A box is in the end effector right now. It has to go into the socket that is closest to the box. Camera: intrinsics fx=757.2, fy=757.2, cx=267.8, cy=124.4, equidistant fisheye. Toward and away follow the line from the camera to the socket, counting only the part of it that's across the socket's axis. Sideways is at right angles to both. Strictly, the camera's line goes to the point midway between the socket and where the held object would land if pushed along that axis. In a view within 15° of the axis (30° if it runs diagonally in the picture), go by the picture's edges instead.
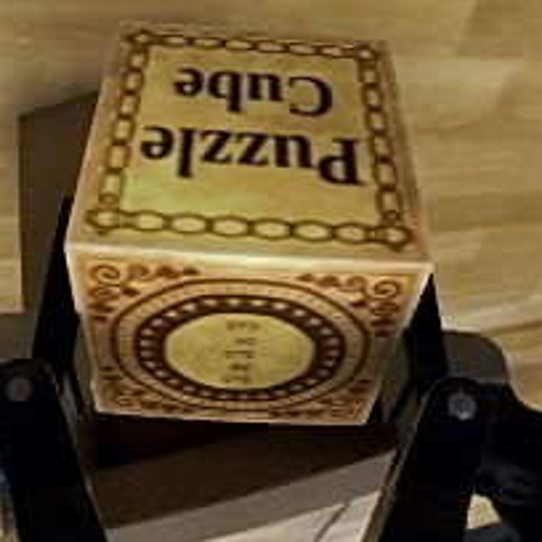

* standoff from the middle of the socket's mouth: 11.2 mm
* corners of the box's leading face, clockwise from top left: (127, 204), (346, 217), (364, 425), (96, 412)
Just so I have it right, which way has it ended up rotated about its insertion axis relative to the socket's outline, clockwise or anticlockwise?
Clockwise
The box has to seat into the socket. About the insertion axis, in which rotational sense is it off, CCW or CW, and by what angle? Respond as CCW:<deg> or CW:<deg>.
CW:14
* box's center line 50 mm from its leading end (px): (249, 155)
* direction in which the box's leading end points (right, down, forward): [-0.09, 0.74, 0.67]
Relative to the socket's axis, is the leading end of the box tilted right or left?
left
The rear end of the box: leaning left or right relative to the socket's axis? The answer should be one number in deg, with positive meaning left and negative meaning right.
-15
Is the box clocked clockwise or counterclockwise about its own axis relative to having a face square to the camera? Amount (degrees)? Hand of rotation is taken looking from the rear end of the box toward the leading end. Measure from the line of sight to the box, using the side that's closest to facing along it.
counterclockwise, 3°
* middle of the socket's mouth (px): (177, 333)
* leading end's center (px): (234, 307)
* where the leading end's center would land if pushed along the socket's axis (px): (243, 329)
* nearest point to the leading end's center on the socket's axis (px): (165, 311)
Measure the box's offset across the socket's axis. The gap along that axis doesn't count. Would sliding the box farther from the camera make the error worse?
No
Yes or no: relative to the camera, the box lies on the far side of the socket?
No
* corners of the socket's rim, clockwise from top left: (58, 268), (263, 206), (328, 408), (80, 475)
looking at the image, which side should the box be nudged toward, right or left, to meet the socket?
left
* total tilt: 16°
